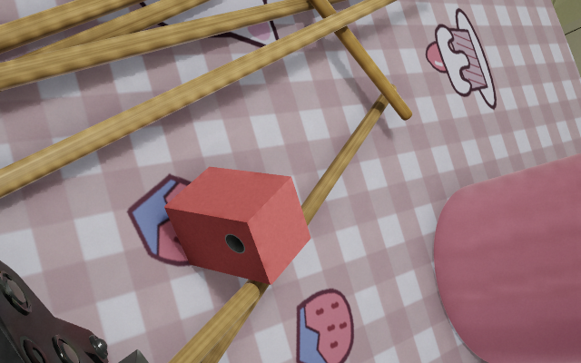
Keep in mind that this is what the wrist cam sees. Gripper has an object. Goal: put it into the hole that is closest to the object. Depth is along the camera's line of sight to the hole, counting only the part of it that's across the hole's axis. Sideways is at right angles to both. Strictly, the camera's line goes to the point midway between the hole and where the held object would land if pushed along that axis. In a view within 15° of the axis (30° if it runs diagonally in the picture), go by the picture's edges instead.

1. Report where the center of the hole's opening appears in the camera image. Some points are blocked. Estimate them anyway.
(234, 243)
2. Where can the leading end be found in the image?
(253, 289)
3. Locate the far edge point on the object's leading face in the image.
(248, 293)
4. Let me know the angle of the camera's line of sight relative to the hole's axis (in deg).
58.0 deg
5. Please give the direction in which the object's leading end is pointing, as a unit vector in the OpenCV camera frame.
[0.48, -0.43, 0.77]
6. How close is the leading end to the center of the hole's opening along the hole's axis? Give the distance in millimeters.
9.0 mm
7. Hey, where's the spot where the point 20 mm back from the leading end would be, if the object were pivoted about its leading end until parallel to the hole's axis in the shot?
(207, 341)
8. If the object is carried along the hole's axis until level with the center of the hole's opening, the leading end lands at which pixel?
(271, 267)
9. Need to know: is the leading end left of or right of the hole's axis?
Right
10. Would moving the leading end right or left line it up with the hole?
Left
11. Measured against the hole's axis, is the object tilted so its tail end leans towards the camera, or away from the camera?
Towards
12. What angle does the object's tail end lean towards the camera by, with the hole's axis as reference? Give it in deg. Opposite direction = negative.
11.3
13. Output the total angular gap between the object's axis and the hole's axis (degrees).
11.5 deg
